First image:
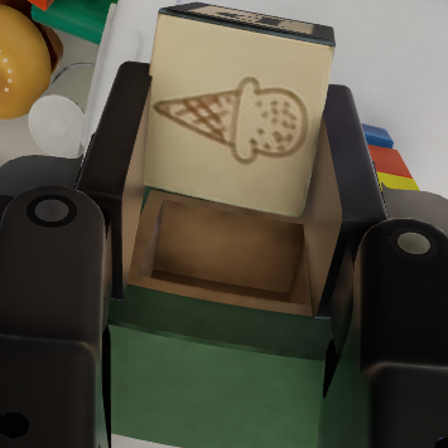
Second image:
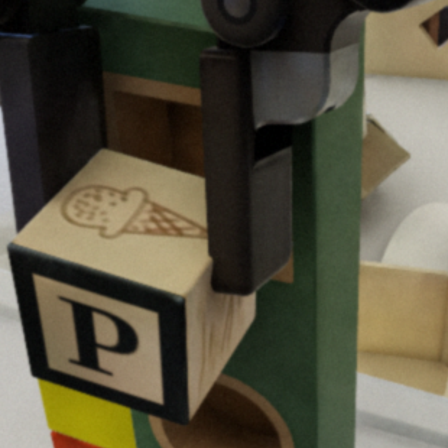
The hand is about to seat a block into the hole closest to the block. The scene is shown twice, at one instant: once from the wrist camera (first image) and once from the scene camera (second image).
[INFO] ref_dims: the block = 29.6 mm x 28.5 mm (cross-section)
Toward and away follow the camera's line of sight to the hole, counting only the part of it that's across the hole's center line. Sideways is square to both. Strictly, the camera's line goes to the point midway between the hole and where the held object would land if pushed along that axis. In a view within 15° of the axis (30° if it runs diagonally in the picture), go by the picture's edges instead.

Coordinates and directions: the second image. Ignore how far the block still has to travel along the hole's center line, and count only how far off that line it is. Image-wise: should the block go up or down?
Up
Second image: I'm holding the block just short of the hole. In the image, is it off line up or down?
down
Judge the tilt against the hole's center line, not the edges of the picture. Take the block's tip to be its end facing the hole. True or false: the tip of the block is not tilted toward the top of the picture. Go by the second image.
False
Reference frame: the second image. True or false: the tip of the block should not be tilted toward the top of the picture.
True
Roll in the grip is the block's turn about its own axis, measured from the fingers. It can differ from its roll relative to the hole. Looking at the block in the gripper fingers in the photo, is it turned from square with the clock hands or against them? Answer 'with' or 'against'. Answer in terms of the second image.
with
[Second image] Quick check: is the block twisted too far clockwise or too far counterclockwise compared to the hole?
clockwise
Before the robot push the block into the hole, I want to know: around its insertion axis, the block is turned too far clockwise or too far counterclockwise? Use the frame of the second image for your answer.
Too far clockwise
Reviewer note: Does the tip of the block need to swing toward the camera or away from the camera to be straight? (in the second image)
The tip needs to swing 3° away from the camera.
